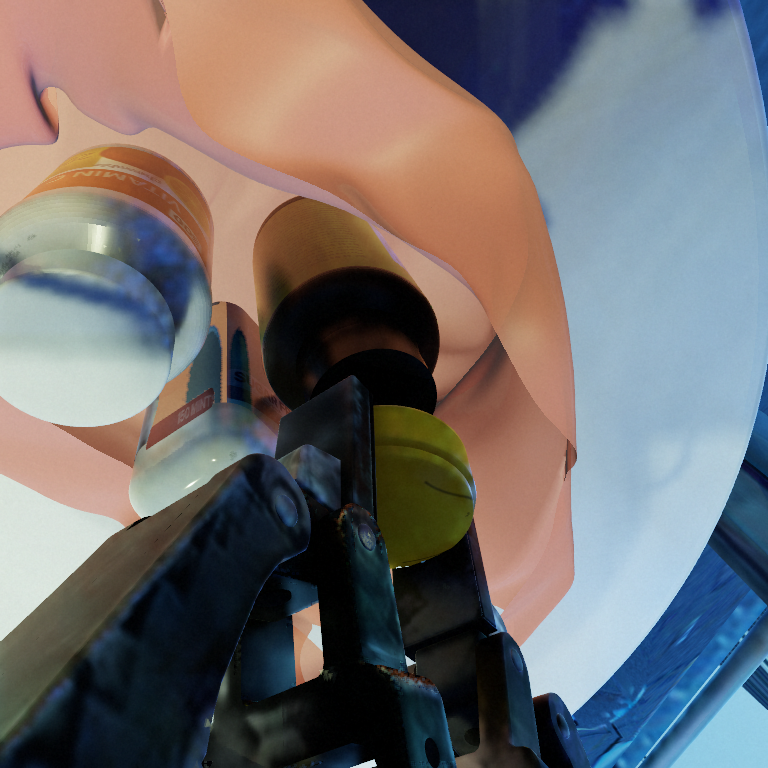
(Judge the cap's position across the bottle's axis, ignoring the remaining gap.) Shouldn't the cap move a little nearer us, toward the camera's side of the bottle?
Yes
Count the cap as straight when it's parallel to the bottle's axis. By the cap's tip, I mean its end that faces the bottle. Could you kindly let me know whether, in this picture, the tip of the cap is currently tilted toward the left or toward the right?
The tip is tilted toward the right.
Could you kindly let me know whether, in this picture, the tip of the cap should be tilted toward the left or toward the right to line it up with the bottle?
The tip should be tilted toward the left.
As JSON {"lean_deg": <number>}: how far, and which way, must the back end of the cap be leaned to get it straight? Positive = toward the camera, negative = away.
{"lean_deg": 2}
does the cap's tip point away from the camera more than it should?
no
